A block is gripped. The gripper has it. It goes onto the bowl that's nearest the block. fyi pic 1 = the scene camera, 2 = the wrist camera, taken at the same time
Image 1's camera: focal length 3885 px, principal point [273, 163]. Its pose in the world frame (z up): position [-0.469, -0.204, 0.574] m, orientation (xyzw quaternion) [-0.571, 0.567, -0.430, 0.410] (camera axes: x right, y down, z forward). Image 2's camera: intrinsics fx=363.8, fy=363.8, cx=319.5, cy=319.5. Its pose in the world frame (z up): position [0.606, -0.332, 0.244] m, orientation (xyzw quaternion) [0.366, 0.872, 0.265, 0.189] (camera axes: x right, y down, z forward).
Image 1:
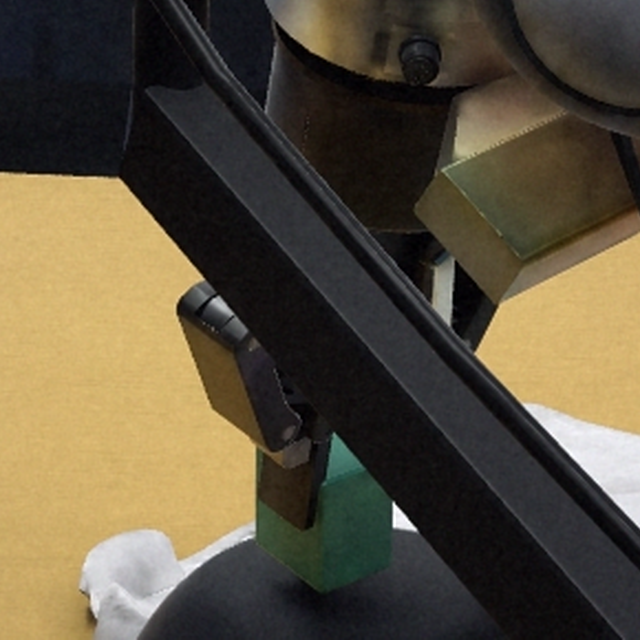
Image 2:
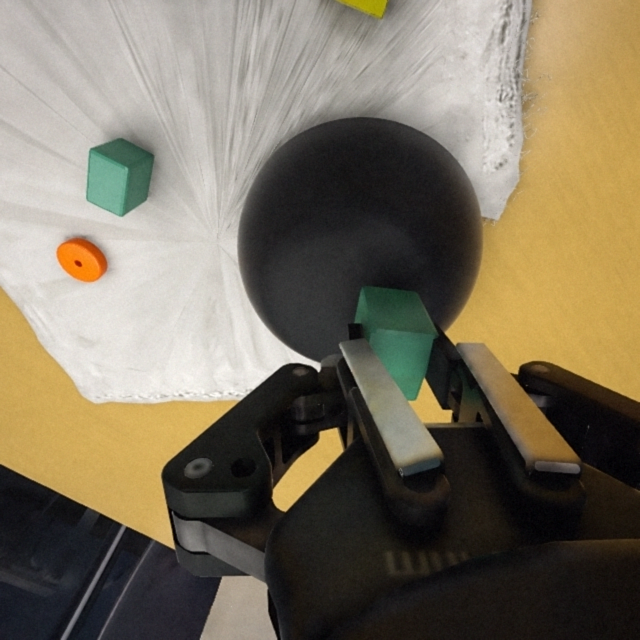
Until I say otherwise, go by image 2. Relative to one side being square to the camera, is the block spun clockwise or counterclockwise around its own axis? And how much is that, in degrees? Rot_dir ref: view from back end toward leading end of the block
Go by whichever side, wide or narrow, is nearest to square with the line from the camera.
25.4° clockwise
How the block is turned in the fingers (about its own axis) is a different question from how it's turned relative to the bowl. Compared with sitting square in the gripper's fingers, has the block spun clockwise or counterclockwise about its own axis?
Clockwise
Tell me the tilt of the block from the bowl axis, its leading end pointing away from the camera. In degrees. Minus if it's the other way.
6.5
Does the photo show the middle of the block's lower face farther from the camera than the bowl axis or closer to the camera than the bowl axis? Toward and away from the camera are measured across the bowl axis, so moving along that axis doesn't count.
Closer
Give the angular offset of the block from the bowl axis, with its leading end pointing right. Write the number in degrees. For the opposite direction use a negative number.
-7.7
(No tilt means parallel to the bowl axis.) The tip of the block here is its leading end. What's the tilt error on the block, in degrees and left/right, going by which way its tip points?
7.7° left
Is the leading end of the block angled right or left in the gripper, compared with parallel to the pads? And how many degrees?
0.5° left
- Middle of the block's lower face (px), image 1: [322, 556]
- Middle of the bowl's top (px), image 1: [358, 576]
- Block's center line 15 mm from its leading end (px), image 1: [323, 516]
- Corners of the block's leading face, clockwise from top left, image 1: [253, 544], [324, 517], [393, 568], [321, 596]
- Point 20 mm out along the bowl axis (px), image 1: [360, 519]
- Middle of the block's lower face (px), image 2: [381, 319]
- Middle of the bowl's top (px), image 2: [348, 305]
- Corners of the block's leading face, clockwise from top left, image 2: [361, 284], [417, 290], [400, 350], [349, 345]
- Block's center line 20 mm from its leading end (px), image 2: [388, 340]
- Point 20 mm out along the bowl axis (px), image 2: [345, 327]
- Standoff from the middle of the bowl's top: 13 mm
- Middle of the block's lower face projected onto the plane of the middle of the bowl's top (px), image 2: [382, 305]
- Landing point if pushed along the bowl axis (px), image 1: [321, 593]
